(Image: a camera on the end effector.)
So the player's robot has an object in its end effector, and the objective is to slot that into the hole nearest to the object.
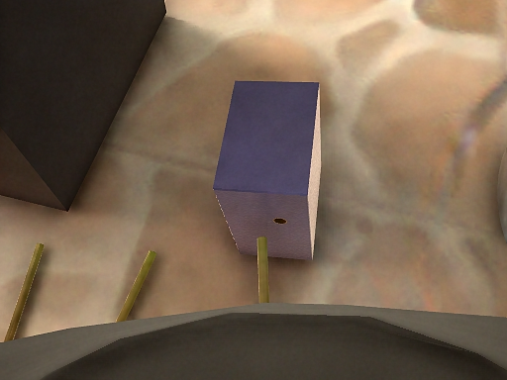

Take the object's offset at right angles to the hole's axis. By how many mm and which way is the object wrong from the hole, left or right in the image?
5.9 mm left

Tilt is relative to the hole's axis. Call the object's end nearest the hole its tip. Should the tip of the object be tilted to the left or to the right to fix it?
The tip should be tilted to the right.

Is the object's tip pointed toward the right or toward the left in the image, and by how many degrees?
Toward the left, 9°

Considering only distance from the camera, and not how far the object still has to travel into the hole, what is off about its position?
It is too far from the camera

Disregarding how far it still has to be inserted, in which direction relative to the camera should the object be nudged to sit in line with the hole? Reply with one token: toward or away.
toward

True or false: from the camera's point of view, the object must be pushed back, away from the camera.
False
